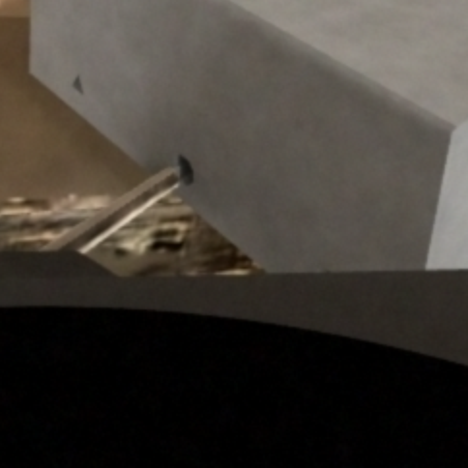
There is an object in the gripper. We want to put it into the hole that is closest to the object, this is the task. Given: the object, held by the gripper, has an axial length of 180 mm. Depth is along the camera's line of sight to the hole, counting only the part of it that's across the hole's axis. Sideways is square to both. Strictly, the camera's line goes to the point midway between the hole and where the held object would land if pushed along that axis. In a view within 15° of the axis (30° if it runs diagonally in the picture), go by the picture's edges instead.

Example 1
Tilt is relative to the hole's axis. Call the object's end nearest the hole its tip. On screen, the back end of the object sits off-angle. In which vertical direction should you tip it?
Up
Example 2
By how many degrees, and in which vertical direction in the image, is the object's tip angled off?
5° up
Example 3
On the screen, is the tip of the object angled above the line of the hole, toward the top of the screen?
Yes
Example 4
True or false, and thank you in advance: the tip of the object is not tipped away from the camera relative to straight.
False
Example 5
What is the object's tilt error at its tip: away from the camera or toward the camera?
The tip is off by 7° away from the camera.
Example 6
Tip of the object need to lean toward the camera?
Yes
